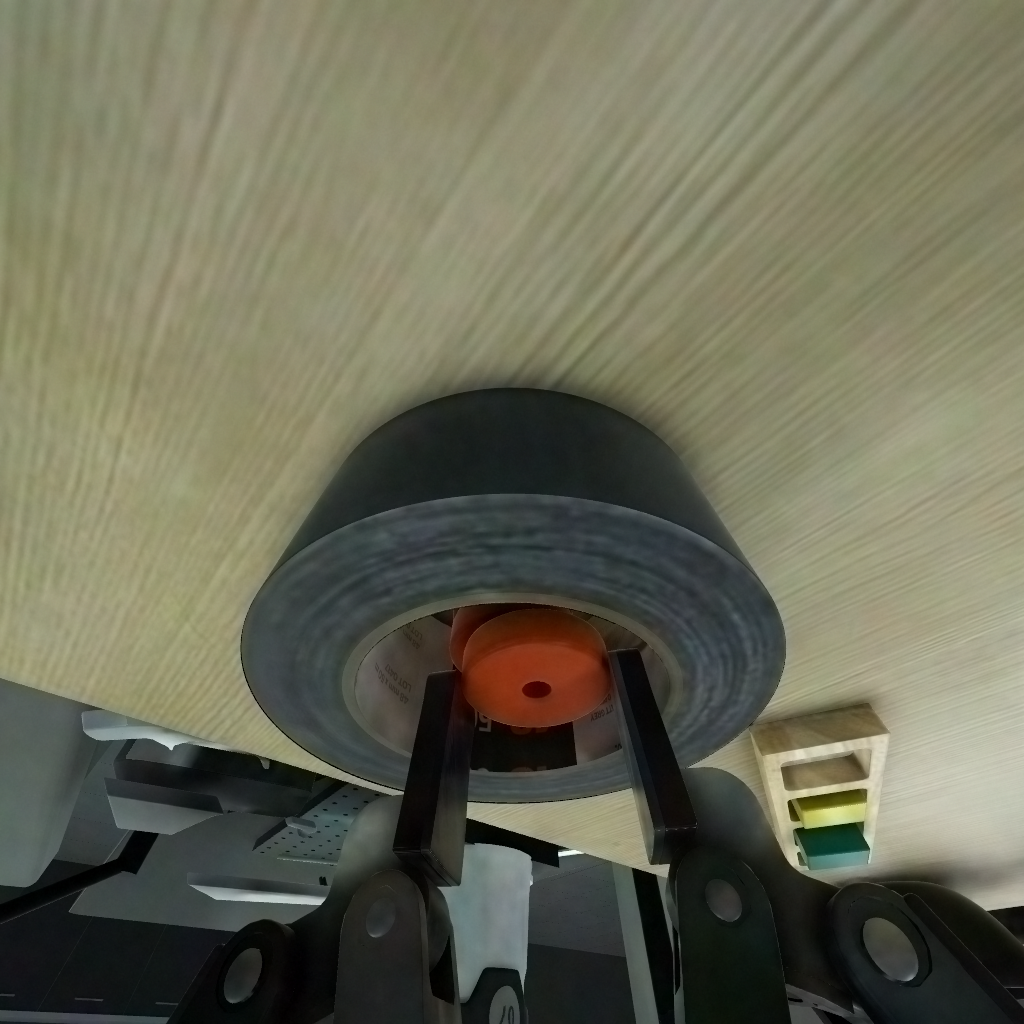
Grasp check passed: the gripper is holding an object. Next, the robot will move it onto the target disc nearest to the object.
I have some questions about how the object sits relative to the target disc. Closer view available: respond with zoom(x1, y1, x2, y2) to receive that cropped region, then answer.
zoom(370, 460, 670, 760)
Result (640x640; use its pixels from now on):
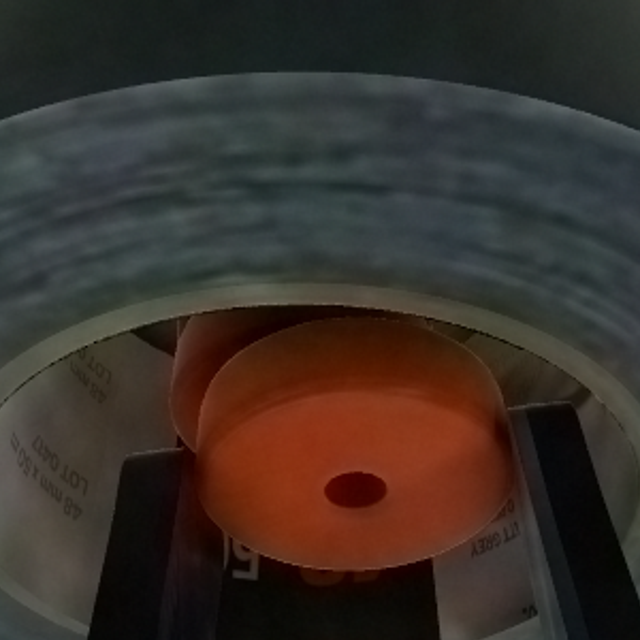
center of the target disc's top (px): [307, 419]
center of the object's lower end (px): [350, 413]
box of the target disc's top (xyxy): [168, 330, 446, 493]
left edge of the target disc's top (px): [169, 422]
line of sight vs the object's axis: 53.8°
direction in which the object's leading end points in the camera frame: [-0.01, -0.57, 0.82]
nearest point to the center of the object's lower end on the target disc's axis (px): [307, 451]
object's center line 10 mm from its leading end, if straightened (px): [354, 489]
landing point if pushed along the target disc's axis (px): [349, 382]
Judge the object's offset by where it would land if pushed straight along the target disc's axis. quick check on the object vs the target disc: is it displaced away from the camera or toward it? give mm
toward the camera, 8 mm
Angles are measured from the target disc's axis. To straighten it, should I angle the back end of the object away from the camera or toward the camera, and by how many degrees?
Away from the camera, 1.9 degrees
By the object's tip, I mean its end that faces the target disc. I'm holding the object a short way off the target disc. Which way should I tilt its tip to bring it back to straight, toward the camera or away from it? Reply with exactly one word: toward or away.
toward
